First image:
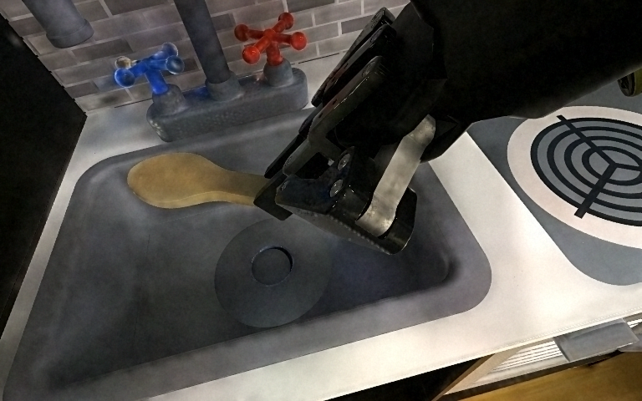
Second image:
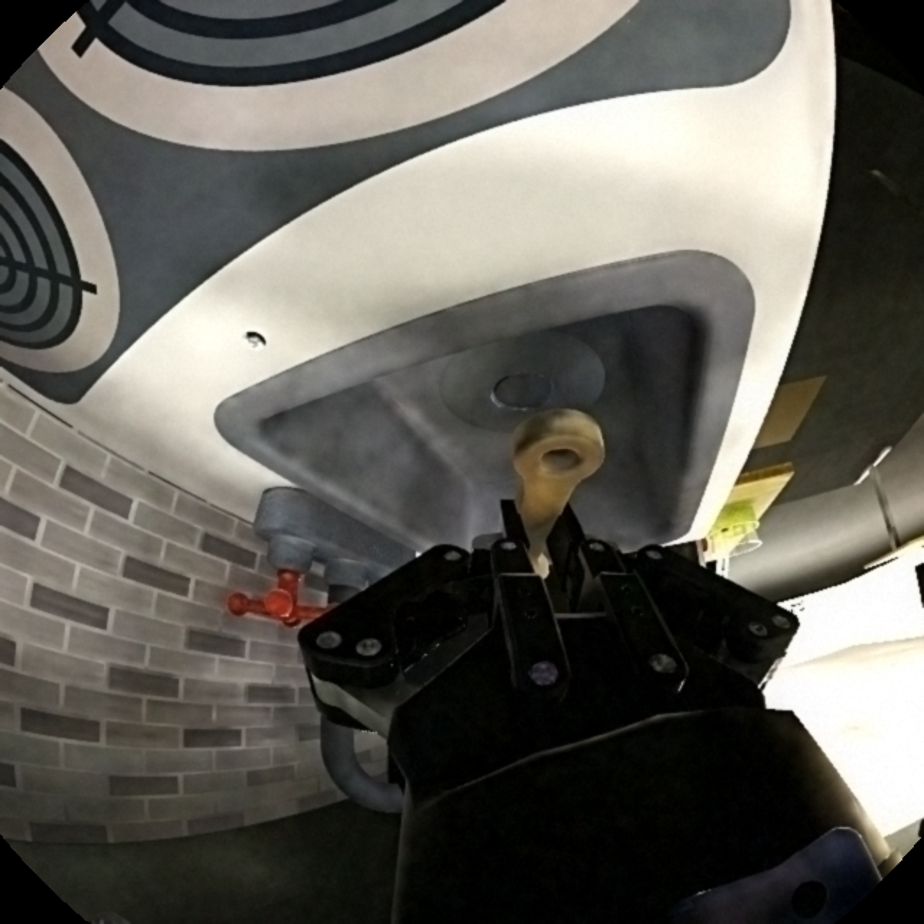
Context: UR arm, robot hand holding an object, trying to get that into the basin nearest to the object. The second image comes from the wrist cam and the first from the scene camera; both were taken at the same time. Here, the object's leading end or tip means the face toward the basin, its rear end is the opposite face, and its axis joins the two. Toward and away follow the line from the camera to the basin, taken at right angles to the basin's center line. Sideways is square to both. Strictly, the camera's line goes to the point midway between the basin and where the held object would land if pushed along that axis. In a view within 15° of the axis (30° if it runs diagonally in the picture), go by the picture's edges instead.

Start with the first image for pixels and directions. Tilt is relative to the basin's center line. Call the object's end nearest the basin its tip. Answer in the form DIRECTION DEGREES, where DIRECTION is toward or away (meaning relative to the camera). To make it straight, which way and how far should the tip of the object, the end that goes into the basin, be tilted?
toward 4
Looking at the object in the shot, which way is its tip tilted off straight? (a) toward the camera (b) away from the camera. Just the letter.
b
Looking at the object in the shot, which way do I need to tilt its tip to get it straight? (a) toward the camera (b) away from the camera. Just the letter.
a
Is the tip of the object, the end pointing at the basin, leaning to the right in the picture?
No
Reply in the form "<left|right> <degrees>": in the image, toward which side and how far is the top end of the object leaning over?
right 7
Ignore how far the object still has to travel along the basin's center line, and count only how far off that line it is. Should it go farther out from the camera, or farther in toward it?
Farther out from the camera, 5.2 mm.
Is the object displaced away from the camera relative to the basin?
No
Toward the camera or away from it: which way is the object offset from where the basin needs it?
Toward
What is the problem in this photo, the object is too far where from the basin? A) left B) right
B
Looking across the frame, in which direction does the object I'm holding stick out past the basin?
To the right.
